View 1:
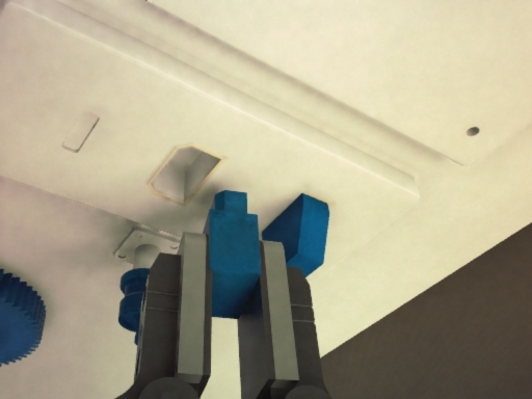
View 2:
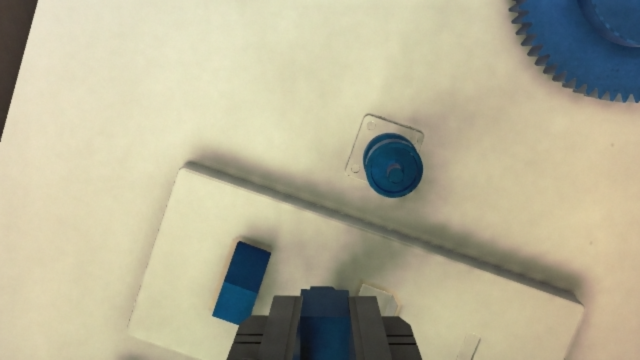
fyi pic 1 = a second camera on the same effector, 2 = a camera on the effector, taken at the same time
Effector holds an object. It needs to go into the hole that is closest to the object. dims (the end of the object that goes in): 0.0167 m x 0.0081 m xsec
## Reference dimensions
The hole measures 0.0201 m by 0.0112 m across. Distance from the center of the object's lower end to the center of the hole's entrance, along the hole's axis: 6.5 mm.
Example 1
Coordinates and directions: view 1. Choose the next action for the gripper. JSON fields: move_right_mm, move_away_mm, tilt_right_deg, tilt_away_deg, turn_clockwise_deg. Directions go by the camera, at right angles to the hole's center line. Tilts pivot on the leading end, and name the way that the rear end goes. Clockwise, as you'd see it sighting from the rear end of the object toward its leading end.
{"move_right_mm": -11.0, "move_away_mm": -6.9, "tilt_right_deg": 1, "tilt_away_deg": 0, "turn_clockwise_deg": 19}
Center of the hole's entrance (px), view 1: (183, 174)
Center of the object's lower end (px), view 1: (225, 211)
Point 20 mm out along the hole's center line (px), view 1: (181, 236)
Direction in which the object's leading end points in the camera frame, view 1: [-0.05, -0.76, 0.65]
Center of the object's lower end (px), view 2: (325, 316)
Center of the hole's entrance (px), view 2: (369, 323)
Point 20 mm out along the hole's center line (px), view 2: (374, 356)
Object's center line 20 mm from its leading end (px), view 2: (325, 349)
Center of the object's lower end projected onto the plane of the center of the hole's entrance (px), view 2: (325, 307)
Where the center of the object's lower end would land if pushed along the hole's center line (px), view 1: (224, 192)
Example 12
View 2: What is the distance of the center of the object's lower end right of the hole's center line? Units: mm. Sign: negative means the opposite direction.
-11.7
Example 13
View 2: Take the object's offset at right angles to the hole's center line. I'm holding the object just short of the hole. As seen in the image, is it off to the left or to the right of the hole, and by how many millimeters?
To the left, 11.7 mm
